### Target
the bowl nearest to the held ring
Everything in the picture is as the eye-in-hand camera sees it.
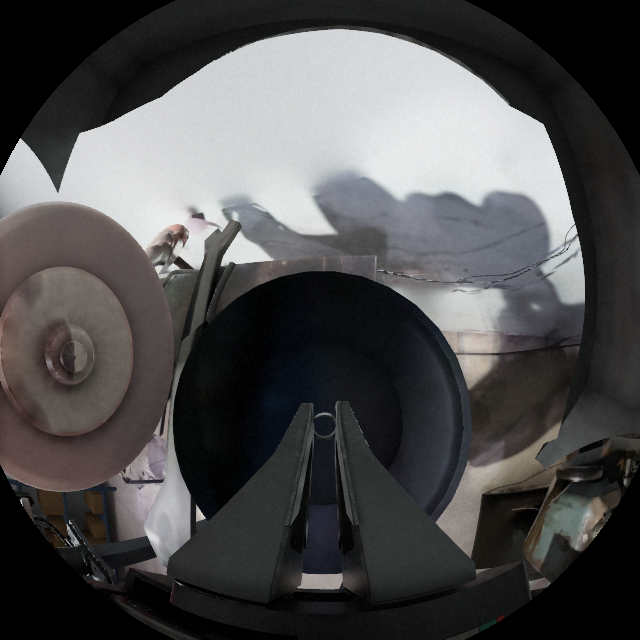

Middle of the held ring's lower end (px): [324, 425]
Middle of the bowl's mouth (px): [289, 423]
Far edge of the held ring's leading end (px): [311, 426]
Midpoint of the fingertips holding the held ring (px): [324, 410]
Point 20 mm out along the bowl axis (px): [272, 423]
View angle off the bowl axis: 24°
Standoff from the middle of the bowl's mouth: 17 mm
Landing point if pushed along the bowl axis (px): [333, 424]
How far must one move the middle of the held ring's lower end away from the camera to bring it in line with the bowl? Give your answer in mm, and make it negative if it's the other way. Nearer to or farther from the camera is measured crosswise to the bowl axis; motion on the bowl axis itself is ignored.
25
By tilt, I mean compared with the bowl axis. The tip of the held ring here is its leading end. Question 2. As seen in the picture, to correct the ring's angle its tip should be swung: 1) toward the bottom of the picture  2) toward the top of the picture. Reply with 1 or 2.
1
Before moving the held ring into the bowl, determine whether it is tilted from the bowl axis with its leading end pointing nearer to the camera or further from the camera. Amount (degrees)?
Further, 15°
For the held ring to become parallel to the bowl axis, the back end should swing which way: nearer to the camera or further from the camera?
Further
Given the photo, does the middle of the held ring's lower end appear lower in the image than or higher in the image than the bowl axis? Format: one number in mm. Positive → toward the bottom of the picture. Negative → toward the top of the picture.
1
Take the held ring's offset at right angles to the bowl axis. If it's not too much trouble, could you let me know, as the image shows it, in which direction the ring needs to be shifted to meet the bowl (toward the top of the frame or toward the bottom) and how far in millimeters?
Toward the top of the frame, 1 mm
